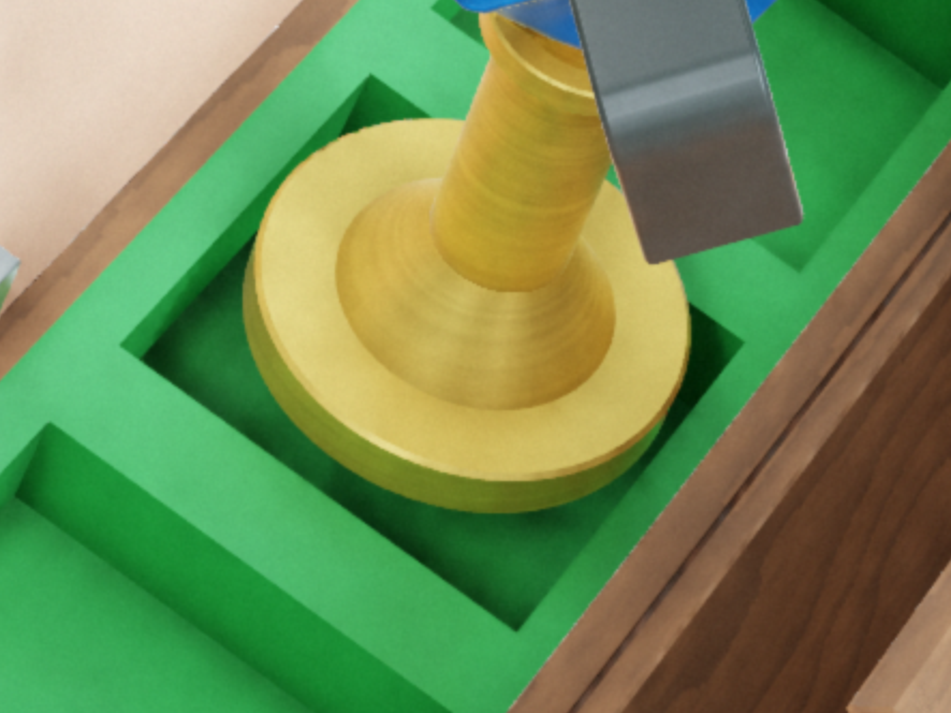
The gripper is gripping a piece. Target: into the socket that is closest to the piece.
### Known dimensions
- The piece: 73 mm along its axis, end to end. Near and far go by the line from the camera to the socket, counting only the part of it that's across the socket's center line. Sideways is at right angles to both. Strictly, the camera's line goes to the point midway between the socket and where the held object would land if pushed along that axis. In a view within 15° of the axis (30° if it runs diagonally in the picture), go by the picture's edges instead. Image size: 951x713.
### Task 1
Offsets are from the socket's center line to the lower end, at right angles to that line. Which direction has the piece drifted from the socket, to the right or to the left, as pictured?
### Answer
It has drifted to the right.

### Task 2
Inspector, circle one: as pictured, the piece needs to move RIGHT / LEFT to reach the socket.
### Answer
Left

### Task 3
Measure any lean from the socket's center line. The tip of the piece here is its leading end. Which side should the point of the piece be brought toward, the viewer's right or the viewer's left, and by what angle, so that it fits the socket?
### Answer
The viewer's left, 4°

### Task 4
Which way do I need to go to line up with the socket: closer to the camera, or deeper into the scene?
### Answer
Closer to the camera.

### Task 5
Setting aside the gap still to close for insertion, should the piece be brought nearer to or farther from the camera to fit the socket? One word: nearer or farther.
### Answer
nearer

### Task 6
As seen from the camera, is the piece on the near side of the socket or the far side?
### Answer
far
